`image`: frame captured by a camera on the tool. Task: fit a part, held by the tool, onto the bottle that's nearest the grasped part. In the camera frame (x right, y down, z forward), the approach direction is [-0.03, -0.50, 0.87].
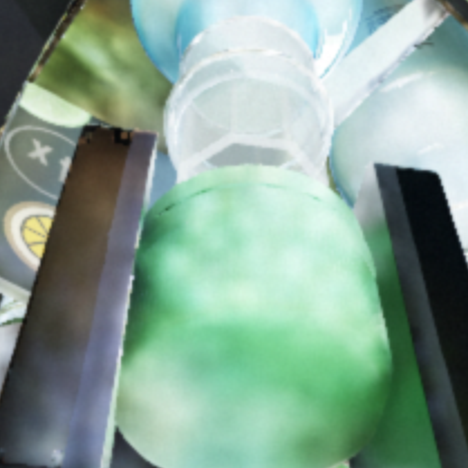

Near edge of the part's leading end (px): (248, 163)
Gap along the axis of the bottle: 16.2 mm
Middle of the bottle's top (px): (249, 199)
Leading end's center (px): (249, 259)
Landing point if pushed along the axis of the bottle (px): (248, 171)

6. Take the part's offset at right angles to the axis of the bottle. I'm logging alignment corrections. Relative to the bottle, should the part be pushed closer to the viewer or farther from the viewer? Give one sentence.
It should be pushed farther from the viewer.

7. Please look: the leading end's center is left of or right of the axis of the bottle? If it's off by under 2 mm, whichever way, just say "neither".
neither
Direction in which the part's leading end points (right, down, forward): [-0.03, -0.50, 0.86]

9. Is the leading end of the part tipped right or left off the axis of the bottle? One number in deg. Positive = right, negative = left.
0
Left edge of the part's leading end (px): (132, 261)
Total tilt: 0°
